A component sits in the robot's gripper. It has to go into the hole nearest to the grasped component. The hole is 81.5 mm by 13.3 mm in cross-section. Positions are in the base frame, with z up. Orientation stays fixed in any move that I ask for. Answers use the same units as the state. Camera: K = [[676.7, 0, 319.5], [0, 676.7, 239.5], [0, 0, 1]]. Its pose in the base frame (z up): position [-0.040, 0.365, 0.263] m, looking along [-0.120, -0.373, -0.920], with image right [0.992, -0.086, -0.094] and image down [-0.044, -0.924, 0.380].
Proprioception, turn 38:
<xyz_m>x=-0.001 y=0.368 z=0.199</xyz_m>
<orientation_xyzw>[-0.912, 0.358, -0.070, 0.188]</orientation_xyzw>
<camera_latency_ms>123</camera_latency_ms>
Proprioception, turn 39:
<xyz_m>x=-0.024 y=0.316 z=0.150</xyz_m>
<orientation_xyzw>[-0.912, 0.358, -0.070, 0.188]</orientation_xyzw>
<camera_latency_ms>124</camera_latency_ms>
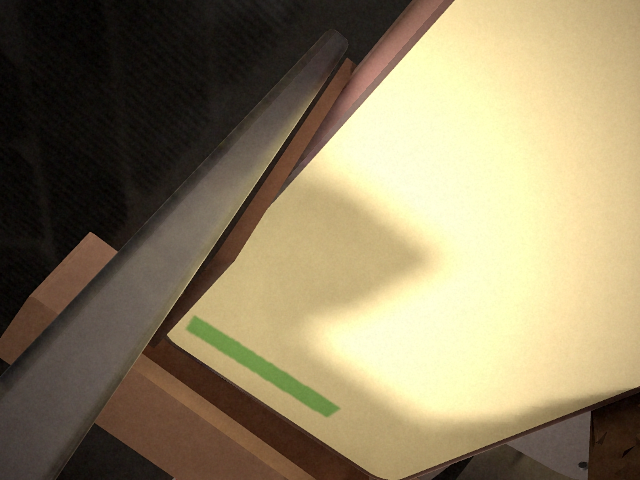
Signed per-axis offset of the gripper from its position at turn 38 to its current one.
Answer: x=-0.023 y=-0.052 z=-0.049
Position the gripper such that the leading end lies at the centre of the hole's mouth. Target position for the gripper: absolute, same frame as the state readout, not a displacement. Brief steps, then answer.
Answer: Now at x=-0.024 y=0.316 z=0.150
Move by x=-0.006 y=0.001 z=0.003
x: -0.024 - 0.006 = -0.030
y: 0.316 + 0.001 = 0.317
z: 0.150 + 0.003 = 0.153
Final answer: x=-0.030 y=0.317 z=0.153
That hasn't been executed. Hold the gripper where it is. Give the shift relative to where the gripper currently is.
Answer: x=0.000 y=0.000 z=0.000
